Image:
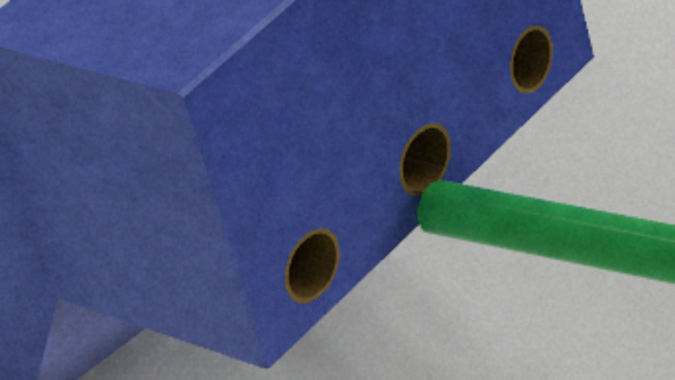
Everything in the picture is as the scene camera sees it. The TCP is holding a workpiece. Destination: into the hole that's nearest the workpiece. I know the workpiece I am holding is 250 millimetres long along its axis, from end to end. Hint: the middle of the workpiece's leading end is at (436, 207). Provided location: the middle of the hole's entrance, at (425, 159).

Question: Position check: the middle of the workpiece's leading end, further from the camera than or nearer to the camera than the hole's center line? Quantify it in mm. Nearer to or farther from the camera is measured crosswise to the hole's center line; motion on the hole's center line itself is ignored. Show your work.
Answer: Leading end at (436, 207), hole at (425, 159)
Gap along the axis ≈ 2.5 mm
Pushed straight in, it lands at (422, 203)
Its miss has a component of 8.8 px further from the camera
Scale that way ≈ 4.08 px/mm
Offset = 8.8 / 4.08 = 2.2 mm
=> 2.2 mm further
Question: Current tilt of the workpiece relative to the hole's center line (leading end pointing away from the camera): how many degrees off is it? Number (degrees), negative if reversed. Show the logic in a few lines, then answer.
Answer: If it were straight, the workpiece would be seen about 54° from end-on
It's seen about 53° from end-on
Its back end leans 54 - 53 = 1° nearer to the camera, so its leading end points further from the camera
=> 1
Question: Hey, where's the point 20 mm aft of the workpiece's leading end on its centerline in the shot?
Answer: (547, 230)
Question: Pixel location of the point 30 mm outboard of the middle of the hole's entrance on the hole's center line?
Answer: (592, 203)
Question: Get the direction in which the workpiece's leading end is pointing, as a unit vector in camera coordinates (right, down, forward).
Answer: [-0.69, -0.14, 0.71]
